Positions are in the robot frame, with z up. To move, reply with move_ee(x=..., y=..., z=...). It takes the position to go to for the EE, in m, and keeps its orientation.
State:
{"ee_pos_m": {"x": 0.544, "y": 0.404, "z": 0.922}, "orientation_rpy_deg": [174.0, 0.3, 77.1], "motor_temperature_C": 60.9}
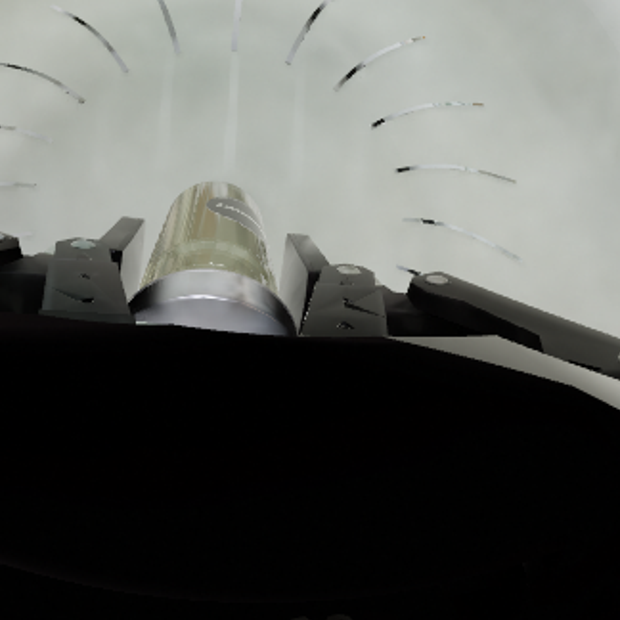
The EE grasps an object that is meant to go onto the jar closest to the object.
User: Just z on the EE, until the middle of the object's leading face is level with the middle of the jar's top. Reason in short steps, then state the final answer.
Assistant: Now at {"x": 0.544, "y": 0.404, "z": 0.922}
Move by {"x": 0.000, "y": 0.000, "z": -0.019}
x: 0.544 + 0.000 = 0.544
y: 0.404 + 0.000 = 0.404
z: 0.922 - 0.019 = 0.903
Answer: move_ee(x=0.544, y=0.404, z=0.903)
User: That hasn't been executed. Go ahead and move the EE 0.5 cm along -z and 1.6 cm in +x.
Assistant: move_ee(x=0.560, y=0.404, z=0.917)
